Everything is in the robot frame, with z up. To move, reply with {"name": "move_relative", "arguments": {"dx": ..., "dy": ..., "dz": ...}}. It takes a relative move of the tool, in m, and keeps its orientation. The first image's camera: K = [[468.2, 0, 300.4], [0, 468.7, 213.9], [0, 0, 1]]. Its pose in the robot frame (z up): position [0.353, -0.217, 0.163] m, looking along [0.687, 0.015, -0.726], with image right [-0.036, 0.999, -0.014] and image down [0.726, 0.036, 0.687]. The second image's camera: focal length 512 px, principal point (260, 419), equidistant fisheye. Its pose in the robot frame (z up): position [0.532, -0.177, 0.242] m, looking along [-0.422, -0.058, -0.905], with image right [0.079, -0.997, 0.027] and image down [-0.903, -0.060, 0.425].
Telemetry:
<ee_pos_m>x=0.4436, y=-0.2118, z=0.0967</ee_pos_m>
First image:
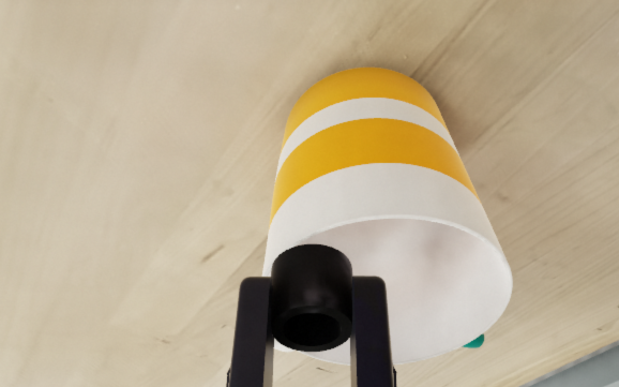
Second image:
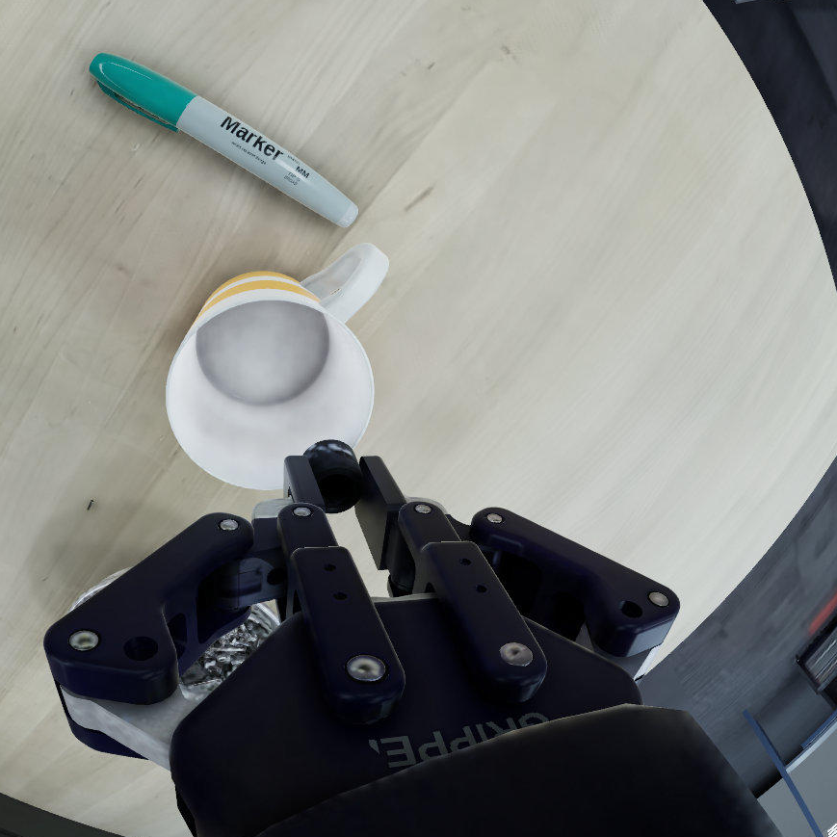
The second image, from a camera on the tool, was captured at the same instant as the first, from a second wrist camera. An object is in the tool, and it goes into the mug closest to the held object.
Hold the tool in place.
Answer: {"name": "move_relative", "arguments": {"dx": 0.0000, "dy": 0.0000, "dz": 0.0000}}
